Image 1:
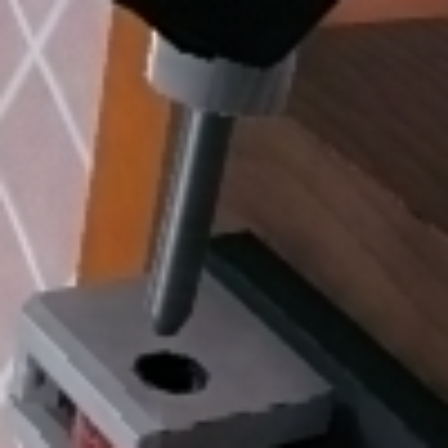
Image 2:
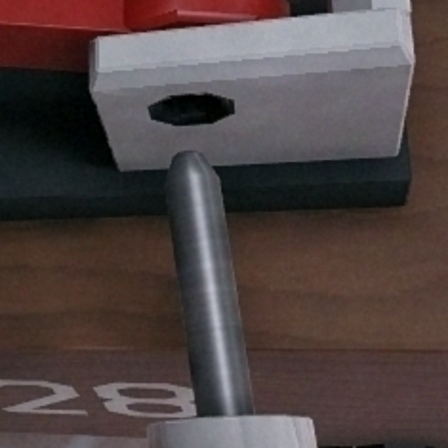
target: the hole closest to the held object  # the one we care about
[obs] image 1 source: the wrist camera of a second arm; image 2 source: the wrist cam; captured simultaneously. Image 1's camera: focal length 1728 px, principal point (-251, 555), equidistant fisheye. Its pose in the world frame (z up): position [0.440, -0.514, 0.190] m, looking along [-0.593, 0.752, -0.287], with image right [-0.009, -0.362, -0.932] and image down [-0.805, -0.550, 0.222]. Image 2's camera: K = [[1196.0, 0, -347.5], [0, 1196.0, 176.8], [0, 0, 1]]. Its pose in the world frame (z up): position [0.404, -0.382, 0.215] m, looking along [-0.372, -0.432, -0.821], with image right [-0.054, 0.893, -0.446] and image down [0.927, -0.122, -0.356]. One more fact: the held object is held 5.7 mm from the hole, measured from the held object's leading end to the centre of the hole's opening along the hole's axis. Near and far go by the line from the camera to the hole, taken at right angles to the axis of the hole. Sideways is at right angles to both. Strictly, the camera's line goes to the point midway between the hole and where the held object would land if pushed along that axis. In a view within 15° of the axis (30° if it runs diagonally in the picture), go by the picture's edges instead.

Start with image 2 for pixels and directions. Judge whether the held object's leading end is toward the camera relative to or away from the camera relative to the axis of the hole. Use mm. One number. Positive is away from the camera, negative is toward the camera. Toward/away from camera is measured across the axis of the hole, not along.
-2.3
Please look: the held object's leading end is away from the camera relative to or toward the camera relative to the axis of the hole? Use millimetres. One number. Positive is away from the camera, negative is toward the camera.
-2.3
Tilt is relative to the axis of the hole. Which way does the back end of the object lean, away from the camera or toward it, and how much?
Away from the camera, 6.6 degrees.
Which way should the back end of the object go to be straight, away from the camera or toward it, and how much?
Toward the camera, 6.6 degrees.
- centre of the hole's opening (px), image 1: (171, 373)
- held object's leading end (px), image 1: (163, 333)
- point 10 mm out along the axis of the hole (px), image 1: (186, 293)
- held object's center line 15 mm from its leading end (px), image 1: (192, 199)
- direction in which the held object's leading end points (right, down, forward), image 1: [-0.10, 0.84, 0.54]
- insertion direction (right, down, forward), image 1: [-0.02, 0.76, 0.65]
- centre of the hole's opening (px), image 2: (190, 109)
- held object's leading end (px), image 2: (187, 153)
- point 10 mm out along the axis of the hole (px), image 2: (194, 201)
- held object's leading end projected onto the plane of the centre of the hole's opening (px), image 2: (185, 100)
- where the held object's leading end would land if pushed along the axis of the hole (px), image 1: (154, 378)
